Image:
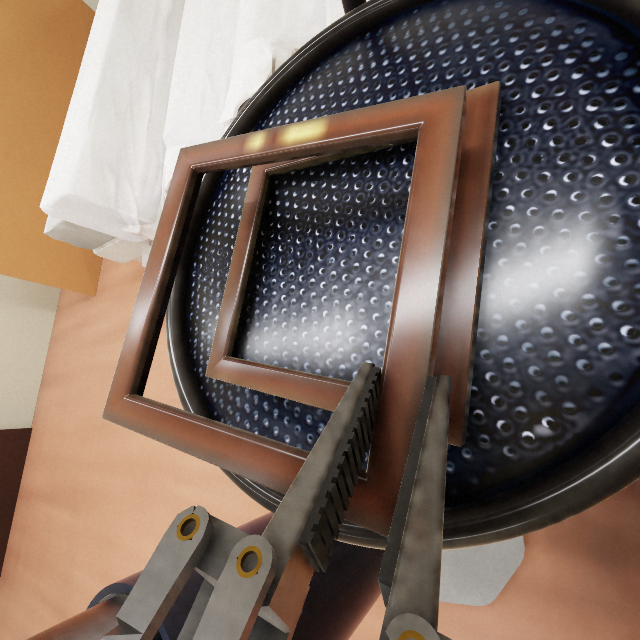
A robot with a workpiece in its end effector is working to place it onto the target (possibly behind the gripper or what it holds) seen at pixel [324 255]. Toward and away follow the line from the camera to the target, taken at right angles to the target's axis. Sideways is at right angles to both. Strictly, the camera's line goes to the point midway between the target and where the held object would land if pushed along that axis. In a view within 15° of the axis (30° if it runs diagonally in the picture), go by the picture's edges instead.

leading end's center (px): (270, 287)
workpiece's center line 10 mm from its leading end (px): (259, 281)
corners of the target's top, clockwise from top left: (254, 155), (502, 77), (461, 448), (203, 376)
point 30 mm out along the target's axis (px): (296, 234)
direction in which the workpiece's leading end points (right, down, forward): [0.42, 0.23, 0.88]
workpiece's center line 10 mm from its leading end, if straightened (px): (257, 281)
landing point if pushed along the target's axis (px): (303, 302)

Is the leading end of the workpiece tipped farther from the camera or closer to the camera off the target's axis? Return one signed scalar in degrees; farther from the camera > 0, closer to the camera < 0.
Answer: 5.8

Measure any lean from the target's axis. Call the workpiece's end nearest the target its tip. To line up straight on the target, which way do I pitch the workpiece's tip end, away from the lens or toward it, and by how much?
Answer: Toward the lens, 5.8°

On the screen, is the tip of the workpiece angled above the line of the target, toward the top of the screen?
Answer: No

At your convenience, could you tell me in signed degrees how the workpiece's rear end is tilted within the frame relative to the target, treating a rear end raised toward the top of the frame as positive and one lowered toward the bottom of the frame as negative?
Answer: +4.2°

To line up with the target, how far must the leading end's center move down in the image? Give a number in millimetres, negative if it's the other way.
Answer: -32
